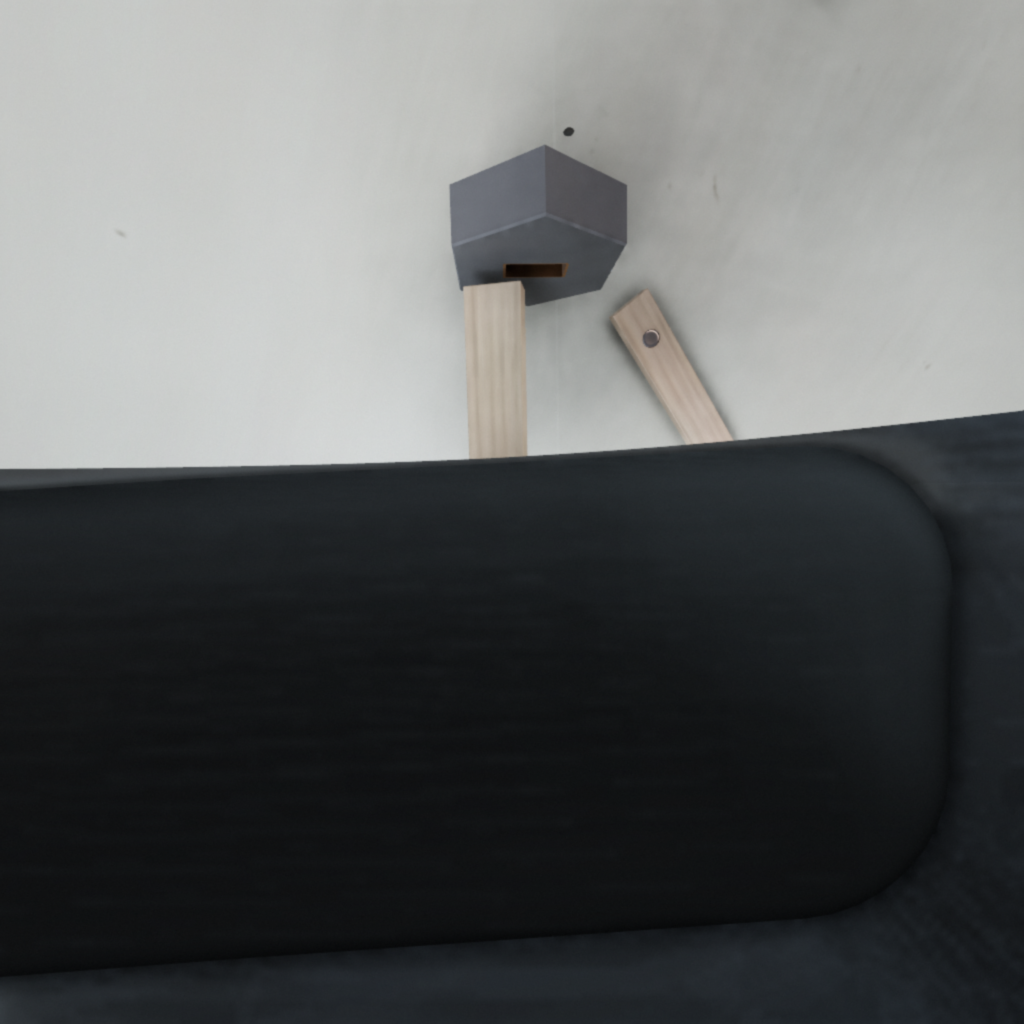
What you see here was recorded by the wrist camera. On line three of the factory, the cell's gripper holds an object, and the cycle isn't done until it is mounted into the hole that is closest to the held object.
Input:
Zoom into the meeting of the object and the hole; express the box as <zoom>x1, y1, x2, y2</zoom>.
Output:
<zoom>350, 200, 630, 480</zoom>
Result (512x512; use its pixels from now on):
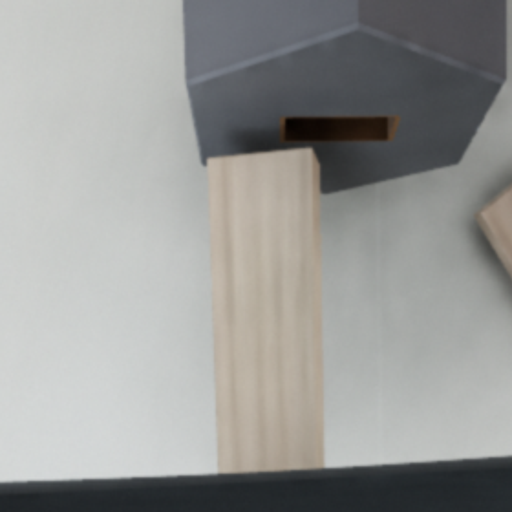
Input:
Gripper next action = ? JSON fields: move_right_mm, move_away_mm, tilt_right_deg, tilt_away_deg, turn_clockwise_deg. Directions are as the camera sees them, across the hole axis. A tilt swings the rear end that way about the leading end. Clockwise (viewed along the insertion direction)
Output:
{"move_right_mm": 12.3, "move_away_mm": 4.3, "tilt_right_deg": 0, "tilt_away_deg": -3, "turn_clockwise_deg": 14}
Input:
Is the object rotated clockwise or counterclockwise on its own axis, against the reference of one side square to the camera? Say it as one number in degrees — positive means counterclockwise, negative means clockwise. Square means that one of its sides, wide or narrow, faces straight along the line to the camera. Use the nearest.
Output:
13
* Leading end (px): (264, 159)
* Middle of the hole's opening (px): (338, 129)
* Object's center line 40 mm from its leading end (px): (271, 412)
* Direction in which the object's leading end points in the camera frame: [-0.02, -0.99, -0.14]
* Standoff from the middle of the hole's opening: 6.3 mm
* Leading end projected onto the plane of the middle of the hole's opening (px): (262, 118)
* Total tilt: 3°
